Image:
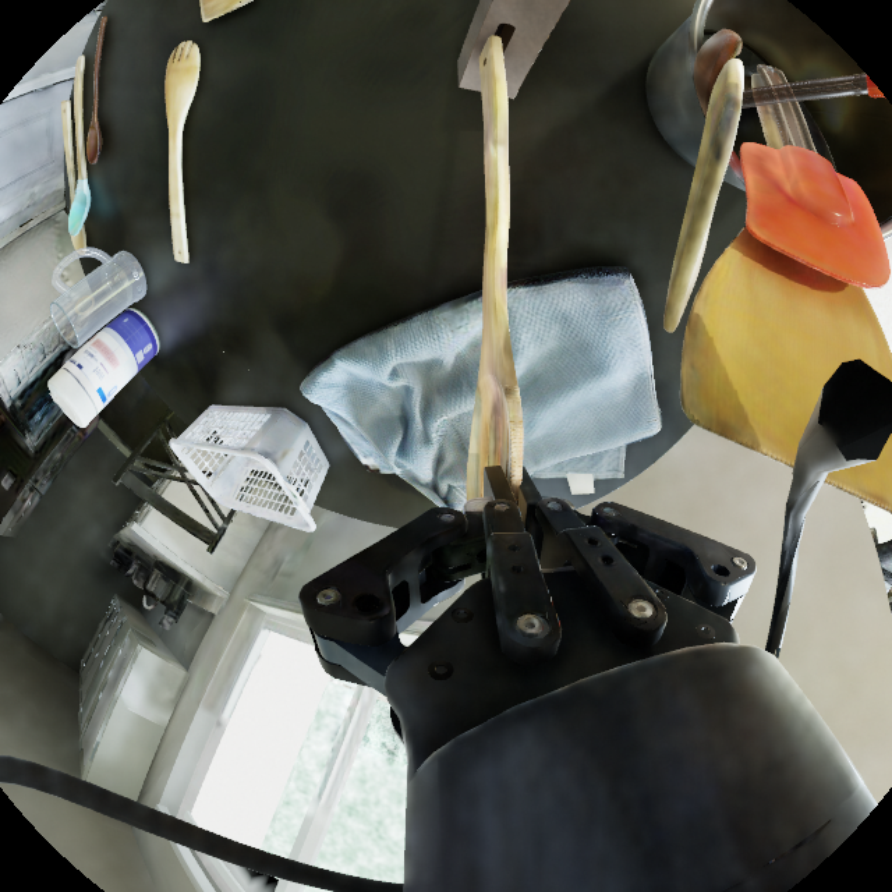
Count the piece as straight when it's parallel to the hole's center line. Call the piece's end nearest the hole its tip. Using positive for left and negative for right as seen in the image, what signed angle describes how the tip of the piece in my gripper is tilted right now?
-3°

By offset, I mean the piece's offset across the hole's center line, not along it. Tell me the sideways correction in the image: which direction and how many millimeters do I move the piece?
Right, 7 mm

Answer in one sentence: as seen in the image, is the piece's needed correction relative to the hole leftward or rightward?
Its needed correction is rightward.

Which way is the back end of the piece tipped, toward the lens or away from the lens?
Away from the lens

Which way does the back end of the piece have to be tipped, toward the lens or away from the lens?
Toward the lens

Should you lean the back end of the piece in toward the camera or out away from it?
toward

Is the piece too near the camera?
No

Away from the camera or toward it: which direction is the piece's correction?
Toward the camera.
